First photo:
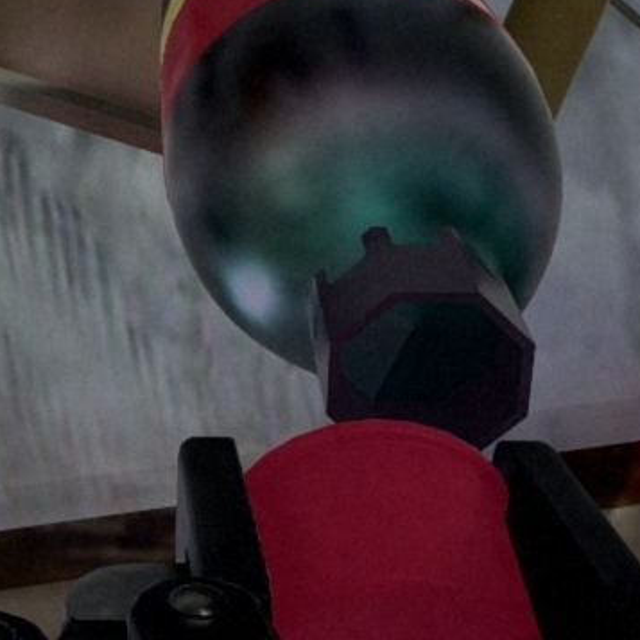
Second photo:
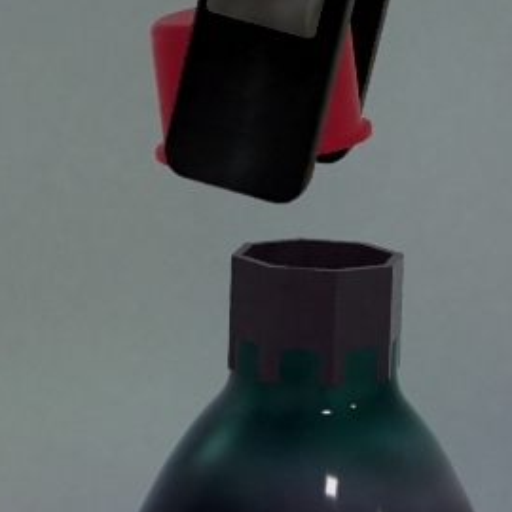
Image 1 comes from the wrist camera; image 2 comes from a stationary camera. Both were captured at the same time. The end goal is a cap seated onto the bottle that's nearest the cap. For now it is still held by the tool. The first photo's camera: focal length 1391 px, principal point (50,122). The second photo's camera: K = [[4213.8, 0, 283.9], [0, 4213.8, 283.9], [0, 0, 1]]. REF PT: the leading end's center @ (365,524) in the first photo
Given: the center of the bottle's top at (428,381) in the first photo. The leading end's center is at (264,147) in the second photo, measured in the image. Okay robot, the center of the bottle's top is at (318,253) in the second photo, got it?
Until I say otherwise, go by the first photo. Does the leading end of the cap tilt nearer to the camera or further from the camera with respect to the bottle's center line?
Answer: Nearer
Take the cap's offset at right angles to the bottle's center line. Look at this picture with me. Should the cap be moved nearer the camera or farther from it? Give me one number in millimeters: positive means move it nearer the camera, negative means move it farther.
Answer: +7.3 mm
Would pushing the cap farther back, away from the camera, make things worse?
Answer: Yes
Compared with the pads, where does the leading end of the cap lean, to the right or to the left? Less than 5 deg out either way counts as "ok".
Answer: ok
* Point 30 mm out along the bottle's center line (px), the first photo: (487,543)
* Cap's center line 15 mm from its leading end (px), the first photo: (387,633)
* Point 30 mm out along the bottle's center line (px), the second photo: (326,53)
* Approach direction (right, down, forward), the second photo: [-0.04, 0.98, 0.21]
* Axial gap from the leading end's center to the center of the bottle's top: 13.7 mm
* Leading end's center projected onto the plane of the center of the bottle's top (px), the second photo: (261,236)
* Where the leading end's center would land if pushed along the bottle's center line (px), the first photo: (347,453)
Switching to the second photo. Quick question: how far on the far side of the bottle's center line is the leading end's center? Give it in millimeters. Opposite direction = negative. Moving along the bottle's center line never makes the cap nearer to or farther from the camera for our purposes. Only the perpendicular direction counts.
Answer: 10.9
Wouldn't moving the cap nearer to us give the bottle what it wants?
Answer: Yes
